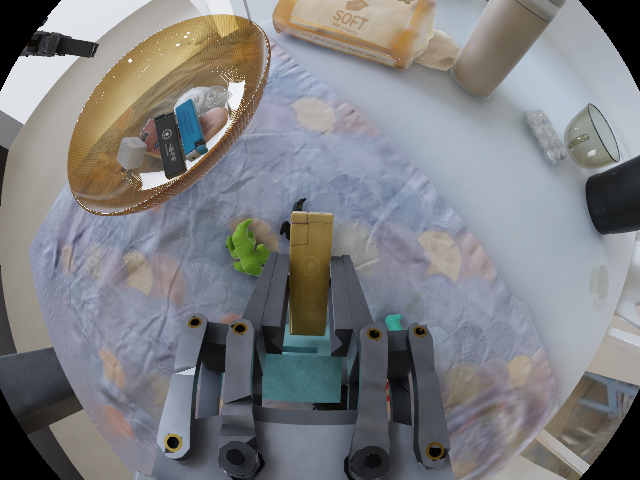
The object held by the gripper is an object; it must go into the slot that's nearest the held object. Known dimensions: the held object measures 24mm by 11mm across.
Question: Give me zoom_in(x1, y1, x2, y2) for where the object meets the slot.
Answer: zoom_in(170, 160, 380, 370)
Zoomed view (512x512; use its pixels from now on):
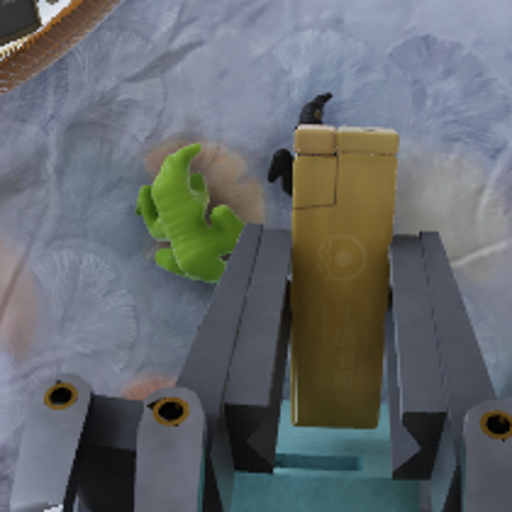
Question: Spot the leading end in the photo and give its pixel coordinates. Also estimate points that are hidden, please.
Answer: [334, 419]
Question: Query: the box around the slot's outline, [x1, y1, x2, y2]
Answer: [261, 452, 363, 471]
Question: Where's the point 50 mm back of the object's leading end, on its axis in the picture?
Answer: [341, 250]
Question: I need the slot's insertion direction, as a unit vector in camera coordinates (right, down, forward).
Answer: [-0.02, 0.99, -0.14]
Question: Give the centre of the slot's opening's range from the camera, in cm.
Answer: 15.6 cm
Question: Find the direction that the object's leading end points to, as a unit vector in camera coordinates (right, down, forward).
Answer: [-0.05, 0.97, 0.23]
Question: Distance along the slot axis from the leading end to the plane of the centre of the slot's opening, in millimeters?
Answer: 8 mm
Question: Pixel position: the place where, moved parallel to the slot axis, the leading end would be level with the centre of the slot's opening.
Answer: [334, 446]
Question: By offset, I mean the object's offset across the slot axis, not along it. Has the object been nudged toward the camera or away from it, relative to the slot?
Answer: Away from it
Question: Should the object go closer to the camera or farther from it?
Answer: Closer
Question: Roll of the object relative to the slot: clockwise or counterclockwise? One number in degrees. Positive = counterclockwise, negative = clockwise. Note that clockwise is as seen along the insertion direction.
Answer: 4
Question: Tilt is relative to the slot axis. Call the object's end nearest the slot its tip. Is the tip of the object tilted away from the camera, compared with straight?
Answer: Yes
